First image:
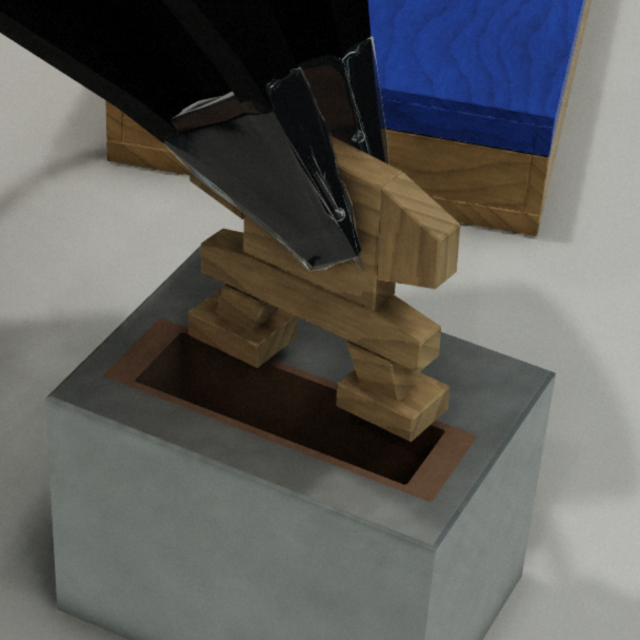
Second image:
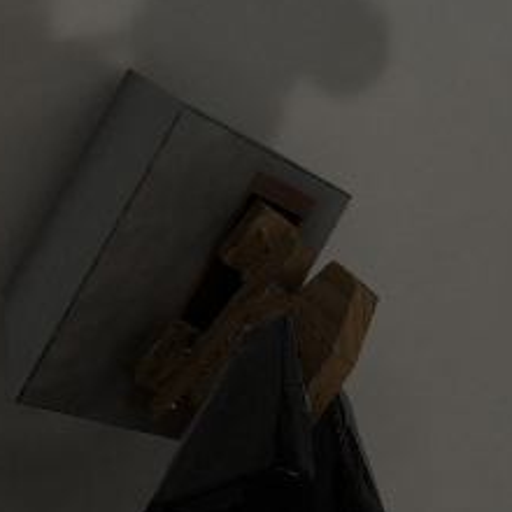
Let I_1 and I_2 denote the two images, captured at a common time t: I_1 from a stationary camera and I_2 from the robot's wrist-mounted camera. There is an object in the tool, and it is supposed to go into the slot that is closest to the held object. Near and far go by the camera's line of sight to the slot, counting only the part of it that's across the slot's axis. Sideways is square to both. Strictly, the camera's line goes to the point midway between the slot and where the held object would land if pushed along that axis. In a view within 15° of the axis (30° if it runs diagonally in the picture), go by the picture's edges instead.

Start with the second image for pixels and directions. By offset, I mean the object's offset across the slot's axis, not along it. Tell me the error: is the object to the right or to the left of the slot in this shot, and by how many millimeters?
To the left, 1.5 millimeters
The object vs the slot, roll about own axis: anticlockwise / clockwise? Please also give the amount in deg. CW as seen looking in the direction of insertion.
9° clockwise
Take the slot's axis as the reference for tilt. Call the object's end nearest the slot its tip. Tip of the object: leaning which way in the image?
Right
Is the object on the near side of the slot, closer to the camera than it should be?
Yes
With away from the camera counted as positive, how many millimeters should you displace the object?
6.3 mm
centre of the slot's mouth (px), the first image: [289, 405]
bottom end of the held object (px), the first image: [315, 371]
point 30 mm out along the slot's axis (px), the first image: [297, 259]
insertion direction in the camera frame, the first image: [-0.10, 0.76, 0.64]
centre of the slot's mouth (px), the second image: [223, 300]
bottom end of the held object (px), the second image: [209, 293]
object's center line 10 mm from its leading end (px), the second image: [224, 316]
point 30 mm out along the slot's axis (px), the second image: [281, 375]
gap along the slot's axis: 3.4 mm
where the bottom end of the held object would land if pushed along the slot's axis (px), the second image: [204, 286]
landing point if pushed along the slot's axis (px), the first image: [314, 387]
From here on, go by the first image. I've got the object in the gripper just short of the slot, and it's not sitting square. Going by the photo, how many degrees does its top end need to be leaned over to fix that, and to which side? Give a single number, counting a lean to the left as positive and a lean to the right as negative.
-2°
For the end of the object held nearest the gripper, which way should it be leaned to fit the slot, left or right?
right
